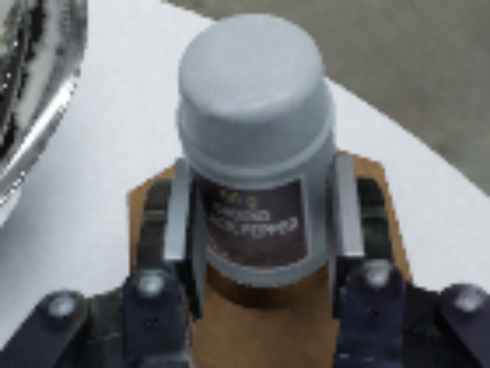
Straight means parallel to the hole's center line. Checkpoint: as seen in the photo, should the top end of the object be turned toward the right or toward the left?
right
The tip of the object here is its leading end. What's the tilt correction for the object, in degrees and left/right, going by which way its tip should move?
4° left
